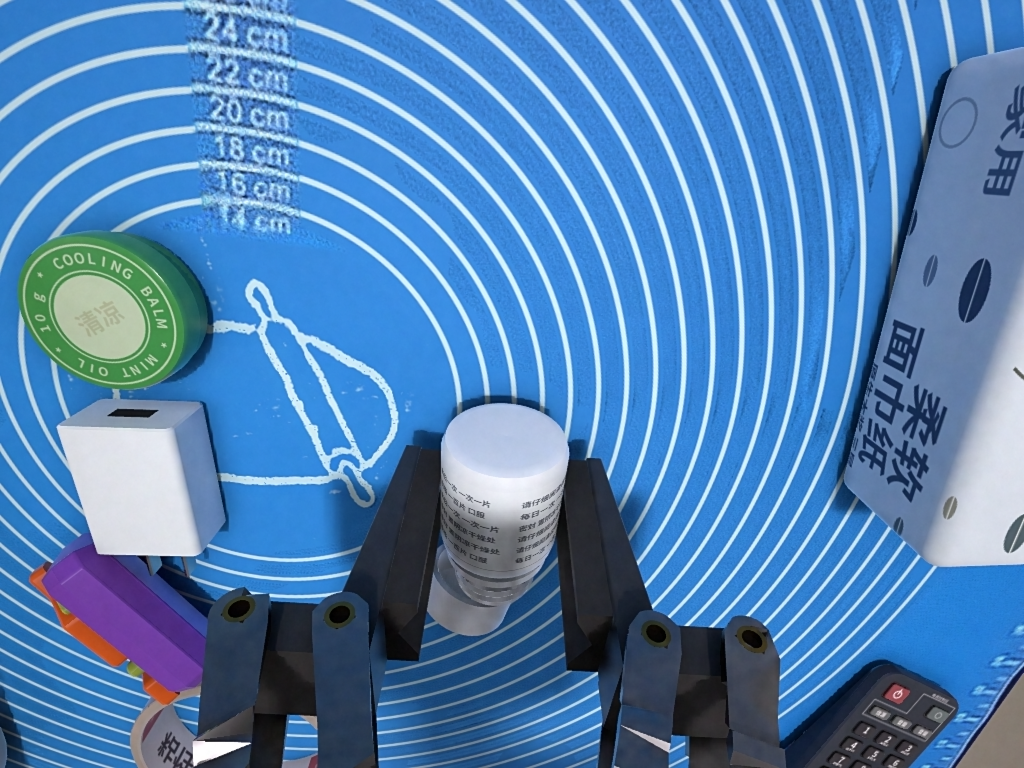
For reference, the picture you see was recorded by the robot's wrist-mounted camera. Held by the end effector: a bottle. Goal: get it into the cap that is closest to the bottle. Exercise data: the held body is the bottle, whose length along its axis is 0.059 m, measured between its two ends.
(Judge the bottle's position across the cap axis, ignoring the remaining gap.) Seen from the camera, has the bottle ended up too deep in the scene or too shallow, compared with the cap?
Too shallow

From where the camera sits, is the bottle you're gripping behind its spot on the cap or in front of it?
In front

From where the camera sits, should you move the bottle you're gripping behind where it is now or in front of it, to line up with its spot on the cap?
Behind

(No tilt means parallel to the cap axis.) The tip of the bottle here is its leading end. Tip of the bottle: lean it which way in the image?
Left

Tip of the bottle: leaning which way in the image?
Right

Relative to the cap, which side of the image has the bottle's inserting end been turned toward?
Right

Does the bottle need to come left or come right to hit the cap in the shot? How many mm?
Left, 6.3 mm

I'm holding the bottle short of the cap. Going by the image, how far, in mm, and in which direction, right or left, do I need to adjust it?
6.3 mm, left

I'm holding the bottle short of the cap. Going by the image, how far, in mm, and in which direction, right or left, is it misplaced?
6.3 mm, right

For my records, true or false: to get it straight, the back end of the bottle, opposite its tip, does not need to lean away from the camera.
False

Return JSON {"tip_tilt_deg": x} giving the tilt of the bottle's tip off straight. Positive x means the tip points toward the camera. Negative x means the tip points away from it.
{"tip_tilt_deg": -13}
